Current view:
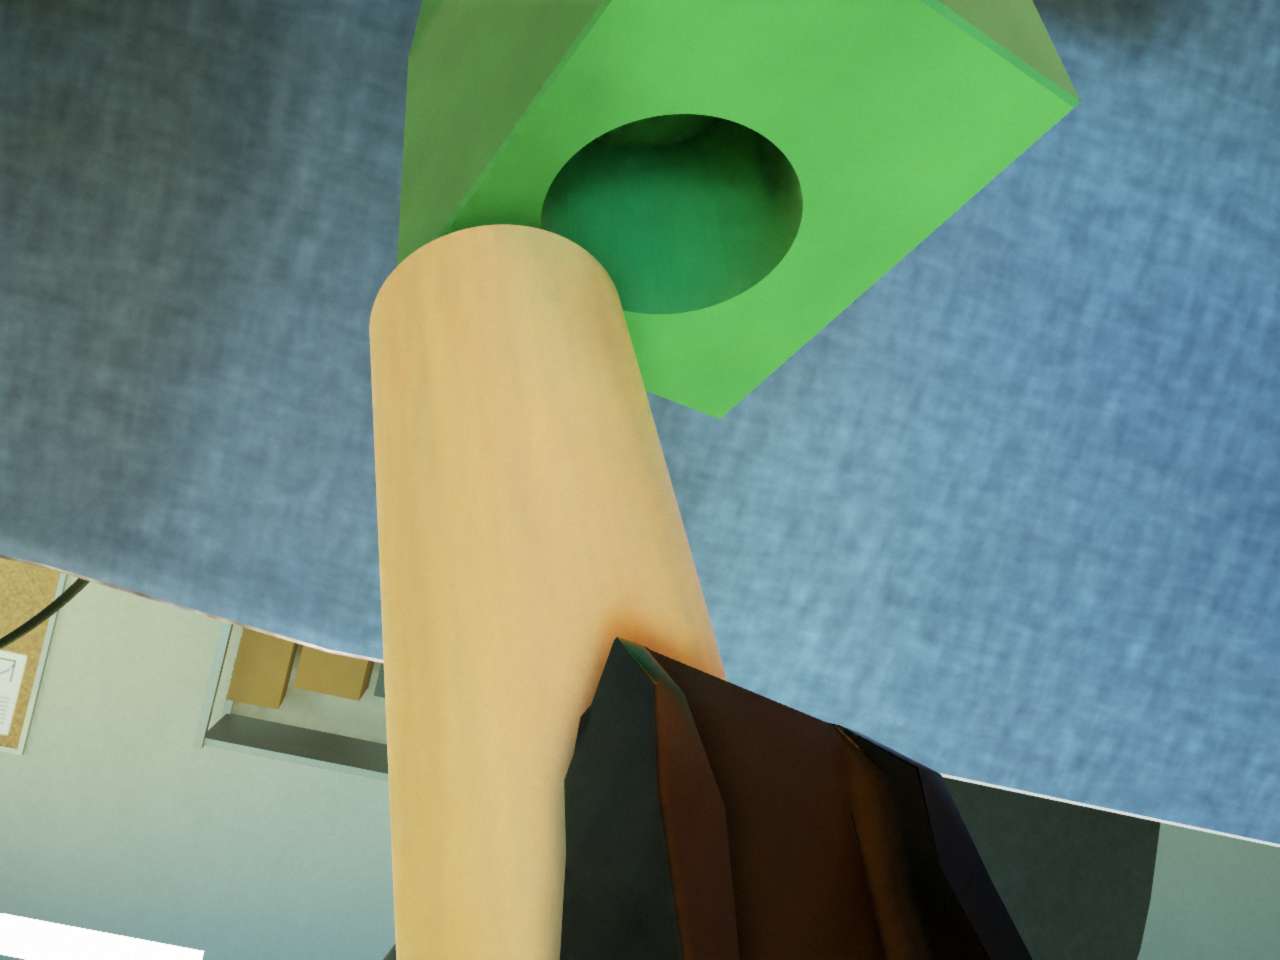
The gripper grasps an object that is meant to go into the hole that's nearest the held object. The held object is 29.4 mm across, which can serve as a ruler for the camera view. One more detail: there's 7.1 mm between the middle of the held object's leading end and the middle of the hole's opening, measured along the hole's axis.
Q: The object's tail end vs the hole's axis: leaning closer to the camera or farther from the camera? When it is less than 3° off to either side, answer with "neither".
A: Closer
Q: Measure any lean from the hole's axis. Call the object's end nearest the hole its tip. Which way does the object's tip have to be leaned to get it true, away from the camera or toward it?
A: Toward
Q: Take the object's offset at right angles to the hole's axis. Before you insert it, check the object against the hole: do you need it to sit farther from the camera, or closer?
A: Closer
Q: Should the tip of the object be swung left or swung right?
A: It should be swung right.
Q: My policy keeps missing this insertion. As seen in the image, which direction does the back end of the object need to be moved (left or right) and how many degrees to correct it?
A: Left, 6 degrees
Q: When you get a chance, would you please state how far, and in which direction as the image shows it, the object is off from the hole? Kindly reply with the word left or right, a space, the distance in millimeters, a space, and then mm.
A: left 21.1 mm
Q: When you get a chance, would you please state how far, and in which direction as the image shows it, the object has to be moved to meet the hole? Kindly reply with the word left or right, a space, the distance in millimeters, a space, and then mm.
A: right 21.1 mm
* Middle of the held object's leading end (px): (498, 330)
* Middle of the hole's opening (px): (672, 223)
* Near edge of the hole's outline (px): (673, 114)
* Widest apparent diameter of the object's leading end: 252 px
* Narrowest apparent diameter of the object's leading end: 196 px
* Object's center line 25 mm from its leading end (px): (523, 484)
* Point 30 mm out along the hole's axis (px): (701, 429)
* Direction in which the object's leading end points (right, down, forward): [-0.19, -0.72, 0.67]
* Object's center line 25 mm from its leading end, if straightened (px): (500, 507)
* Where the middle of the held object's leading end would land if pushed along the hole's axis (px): (497, 286)
